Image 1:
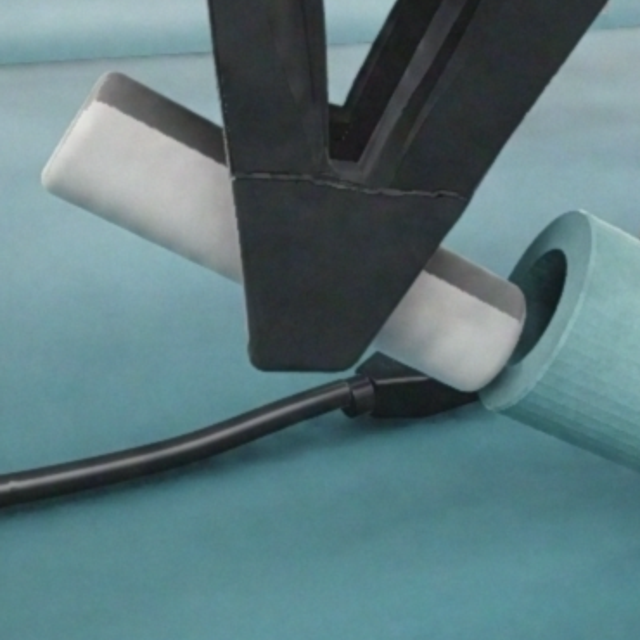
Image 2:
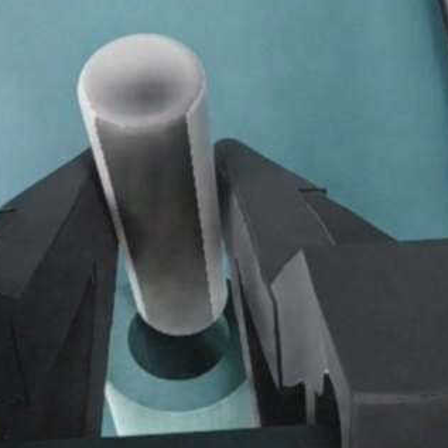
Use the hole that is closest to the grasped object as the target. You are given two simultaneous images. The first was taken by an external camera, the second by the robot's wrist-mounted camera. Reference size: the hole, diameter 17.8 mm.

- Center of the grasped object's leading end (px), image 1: x=497, y=342
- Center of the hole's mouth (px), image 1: x=531, y=306
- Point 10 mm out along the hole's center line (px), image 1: x=467, y=276
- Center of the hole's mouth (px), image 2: x=178, y=335
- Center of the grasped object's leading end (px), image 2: x=182, y=298
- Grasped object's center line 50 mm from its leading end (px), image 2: x=151, y=120
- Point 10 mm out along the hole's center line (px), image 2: x=174, y=306
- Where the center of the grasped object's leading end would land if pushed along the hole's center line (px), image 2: x=182, y=302
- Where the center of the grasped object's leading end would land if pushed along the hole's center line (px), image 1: x=505, y=345
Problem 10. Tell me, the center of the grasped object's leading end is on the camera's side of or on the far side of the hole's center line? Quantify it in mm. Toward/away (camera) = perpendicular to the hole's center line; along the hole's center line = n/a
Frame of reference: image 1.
Far side, 2.6 mm
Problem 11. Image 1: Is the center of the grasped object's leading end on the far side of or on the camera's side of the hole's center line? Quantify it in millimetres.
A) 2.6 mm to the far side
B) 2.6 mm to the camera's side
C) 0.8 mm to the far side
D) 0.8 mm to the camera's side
A
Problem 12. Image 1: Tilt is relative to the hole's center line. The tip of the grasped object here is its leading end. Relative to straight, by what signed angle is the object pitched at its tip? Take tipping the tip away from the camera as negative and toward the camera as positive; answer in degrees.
-2°
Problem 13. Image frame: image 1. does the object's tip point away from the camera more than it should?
yes
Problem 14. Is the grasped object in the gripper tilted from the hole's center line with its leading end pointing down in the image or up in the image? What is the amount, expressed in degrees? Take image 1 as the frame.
Down, 3 degrees
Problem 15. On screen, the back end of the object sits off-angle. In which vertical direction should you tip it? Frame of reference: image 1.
Down
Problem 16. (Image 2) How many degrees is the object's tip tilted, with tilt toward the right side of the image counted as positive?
2°
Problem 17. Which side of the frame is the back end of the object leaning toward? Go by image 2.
Left
